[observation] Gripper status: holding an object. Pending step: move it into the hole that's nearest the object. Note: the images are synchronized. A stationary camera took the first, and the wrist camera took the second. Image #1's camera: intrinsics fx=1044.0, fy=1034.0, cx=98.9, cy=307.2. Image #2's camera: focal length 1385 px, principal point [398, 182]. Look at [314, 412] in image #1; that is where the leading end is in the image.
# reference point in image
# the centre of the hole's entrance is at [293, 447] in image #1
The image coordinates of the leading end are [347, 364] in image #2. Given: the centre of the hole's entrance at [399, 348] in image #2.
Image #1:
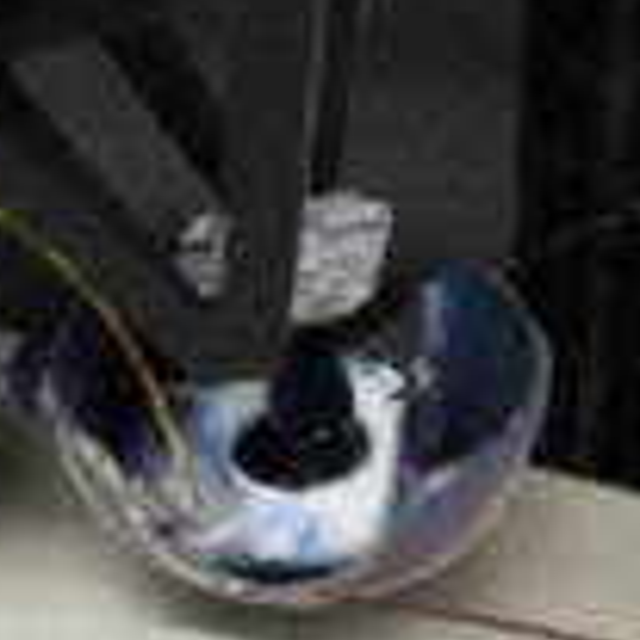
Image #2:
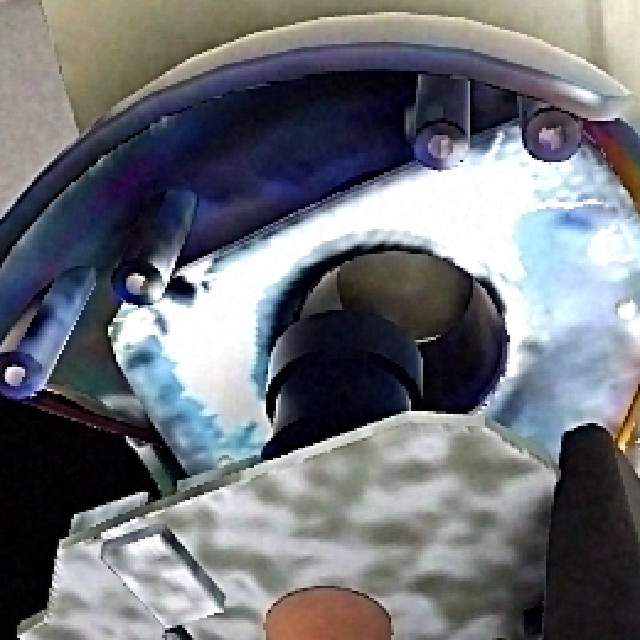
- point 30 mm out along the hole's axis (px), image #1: [282, 311]
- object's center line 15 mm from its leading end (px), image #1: [296, 344]
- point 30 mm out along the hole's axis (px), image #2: [383, 526]
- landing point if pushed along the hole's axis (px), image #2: [351, 338]
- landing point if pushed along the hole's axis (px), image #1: [315, 434]

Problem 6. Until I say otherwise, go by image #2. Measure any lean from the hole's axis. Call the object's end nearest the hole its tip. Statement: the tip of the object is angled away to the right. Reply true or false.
false

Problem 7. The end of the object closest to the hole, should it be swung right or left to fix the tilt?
It should be swung right.

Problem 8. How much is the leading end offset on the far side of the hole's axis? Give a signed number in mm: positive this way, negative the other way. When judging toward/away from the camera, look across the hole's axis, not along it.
-1

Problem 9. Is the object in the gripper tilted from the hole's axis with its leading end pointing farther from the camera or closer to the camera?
closer

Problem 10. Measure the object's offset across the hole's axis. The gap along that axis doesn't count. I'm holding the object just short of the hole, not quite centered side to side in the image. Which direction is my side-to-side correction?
Rightward.

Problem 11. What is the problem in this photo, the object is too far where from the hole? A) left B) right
A

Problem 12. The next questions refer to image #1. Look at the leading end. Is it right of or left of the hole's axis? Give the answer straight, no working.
right

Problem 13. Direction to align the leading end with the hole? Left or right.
left
